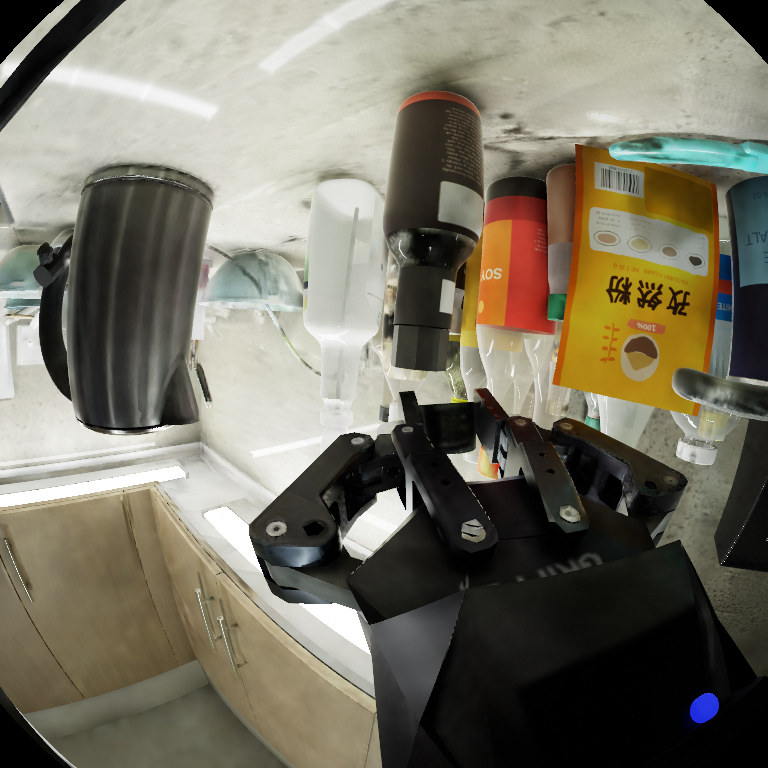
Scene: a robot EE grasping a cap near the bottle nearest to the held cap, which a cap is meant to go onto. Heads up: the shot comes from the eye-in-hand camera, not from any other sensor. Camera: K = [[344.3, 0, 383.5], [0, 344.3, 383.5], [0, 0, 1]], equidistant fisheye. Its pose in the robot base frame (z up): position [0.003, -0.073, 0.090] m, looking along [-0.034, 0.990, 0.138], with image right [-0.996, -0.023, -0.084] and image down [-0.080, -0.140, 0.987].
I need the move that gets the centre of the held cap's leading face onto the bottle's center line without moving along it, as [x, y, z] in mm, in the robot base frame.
[13.4, 6.0, 0.0]
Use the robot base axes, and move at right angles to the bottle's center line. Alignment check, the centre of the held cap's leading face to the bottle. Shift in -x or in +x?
+x
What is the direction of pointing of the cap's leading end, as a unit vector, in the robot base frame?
[0.13, 0.22, -0.97]
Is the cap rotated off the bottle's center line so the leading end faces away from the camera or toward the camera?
away
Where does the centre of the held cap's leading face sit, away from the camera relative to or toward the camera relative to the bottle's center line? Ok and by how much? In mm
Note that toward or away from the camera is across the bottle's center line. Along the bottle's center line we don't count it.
Unclear from this view: probably between 16 mm toward and 7 mm away. I'd look again from closer, or from another side.
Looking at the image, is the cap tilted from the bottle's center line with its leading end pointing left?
yes
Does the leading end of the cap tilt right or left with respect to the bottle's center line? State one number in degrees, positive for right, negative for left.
-9.6
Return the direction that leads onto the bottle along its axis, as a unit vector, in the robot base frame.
[0.00, 0.00, -1.00]
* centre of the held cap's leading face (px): (442, 403)
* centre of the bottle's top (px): (417, 367)
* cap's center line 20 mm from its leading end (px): (444, 443)
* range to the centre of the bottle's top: 17.7 cm
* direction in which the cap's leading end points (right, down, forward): [-0.06, -1.00, 0.08]
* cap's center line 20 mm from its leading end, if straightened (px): (437, 441)
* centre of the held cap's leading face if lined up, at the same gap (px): (414, 399)
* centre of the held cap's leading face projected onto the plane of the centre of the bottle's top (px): (445, 371)
